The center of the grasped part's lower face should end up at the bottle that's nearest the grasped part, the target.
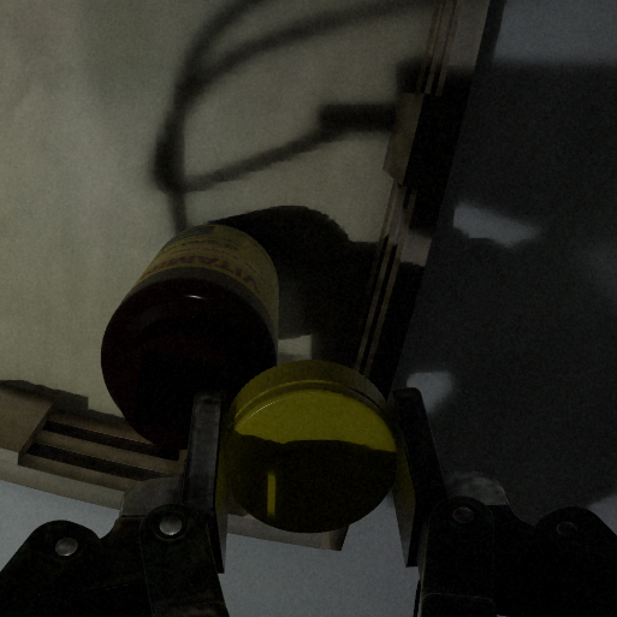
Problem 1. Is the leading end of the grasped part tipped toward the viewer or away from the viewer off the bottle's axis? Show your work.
If it were straight, the grasped part would be seen about 27° from end-on
It's seen about 32° from end-on
Its rear end leans 32 - 27 = 5° away from the viewer, so its leading end points toward the viewer
Answer: toward
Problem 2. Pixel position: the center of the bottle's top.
(177, 394)
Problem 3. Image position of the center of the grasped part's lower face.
(308, 434)
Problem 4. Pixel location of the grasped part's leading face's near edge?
(321, 359)
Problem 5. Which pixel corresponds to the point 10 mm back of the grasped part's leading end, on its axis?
(310, 457)
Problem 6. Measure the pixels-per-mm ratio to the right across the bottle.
3.9
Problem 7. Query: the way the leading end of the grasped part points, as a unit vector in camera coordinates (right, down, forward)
[-0.02, -0.29, 0.96]
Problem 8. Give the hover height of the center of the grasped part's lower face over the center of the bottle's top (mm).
14.6
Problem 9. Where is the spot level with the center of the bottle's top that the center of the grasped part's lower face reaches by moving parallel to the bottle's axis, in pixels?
(306, 408)
